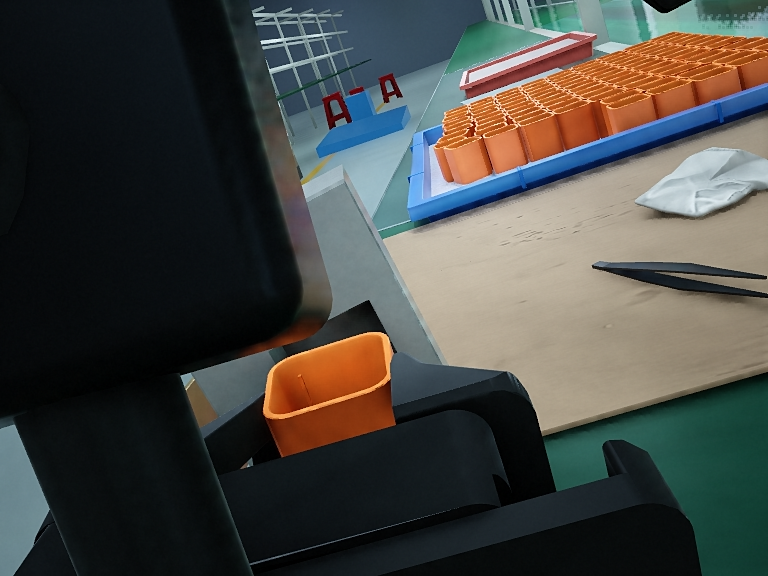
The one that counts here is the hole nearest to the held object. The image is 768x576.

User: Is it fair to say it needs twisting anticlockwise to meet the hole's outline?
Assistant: Yes
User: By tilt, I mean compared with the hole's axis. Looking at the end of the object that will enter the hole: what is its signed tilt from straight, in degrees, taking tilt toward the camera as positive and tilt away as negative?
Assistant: 5°
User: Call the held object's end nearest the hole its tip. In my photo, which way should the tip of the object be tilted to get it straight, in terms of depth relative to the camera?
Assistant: Away from the camera
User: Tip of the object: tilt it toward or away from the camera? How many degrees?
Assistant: Away, 5°
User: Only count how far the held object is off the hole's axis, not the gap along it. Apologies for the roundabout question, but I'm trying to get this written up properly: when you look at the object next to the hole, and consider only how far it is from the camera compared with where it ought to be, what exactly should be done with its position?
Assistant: Move it farther from the camera
